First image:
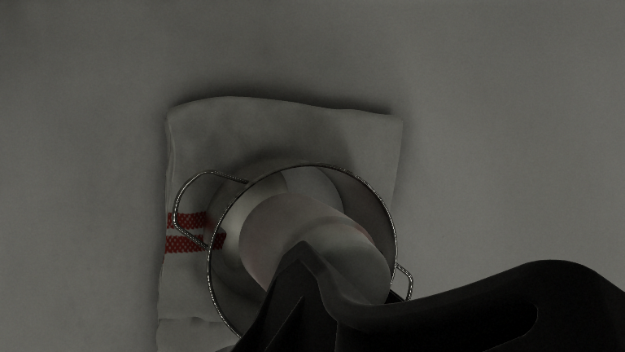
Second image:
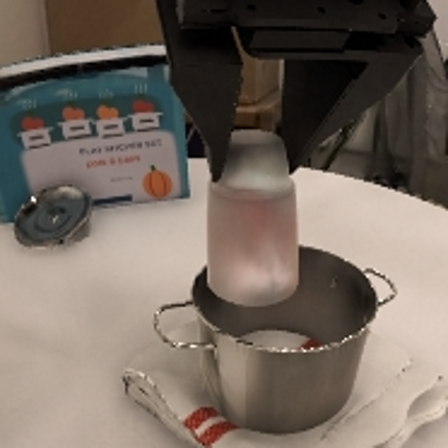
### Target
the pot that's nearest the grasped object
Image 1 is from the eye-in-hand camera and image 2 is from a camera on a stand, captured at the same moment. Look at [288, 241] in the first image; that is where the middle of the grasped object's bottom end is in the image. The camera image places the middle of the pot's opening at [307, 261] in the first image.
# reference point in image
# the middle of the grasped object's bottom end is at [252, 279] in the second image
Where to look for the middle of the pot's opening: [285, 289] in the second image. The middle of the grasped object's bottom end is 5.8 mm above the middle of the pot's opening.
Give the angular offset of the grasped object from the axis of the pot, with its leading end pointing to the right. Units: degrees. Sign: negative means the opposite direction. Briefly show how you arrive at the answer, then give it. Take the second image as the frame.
Leading end at [252, 279]
50 mm back along its center line: [255, 186]
If it were straight, that would be at [254, 185]
The difference has a component of 1.5 px to the right
At about 2.27 px/mm, that's 1.5 / 2.27 = 0.7 mm
Its tail end leans asin(0.7 / 50) = 1° that way, so its leading end points to the left
Final answer: -1
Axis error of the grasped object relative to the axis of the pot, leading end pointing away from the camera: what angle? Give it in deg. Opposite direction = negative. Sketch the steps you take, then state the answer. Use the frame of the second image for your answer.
If it were straight, the grasped object would be seen about 58° from end-on
It's seen about 55° from end-on
Its tail end leans 58 - 55 = 3° nearer to the camera, so its leading end points further from the camera
Final answer: 3
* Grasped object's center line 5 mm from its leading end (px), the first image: [290, 244]
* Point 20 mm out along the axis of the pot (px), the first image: [320, 275]
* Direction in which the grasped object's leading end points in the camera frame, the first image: [-0.28, -0.15, 0.95]
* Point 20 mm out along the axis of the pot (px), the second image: [287, 254]
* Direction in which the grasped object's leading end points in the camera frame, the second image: [0.02, 0.78, 0.62]
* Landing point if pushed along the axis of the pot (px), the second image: [252, 289]
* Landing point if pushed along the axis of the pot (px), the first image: [285, 237]
